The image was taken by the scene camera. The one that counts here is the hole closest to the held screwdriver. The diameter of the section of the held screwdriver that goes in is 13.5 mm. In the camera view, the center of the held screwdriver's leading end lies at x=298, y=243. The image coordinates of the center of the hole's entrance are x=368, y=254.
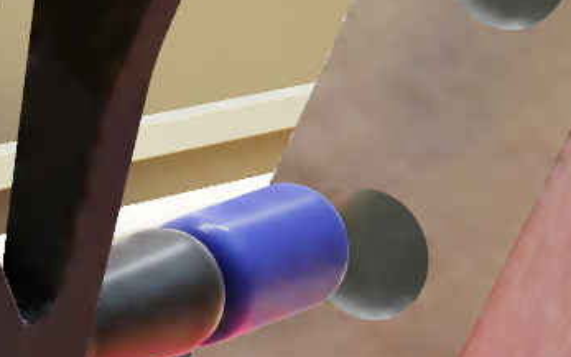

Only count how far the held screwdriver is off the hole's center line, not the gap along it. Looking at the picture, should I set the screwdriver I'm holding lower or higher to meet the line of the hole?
lower
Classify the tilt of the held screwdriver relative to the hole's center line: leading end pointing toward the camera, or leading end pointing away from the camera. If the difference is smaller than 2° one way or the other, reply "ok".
ok
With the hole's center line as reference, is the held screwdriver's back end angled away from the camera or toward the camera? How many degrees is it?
Away, 1°
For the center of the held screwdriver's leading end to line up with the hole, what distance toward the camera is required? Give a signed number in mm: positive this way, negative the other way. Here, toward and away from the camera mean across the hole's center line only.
0.5
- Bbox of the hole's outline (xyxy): [309, 188, 428, 320]
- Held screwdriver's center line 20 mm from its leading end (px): x=203, y=278
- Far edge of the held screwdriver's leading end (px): x=248, y=262
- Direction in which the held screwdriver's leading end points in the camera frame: [0.48, -0.15, 0.86]
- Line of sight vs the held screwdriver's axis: 30°
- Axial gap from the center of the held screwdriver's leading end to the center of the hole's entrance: 12.6 mm
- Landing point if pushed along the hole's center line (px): x=352, y=223
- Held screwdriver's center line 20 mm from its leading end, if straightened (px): x=206, y=277
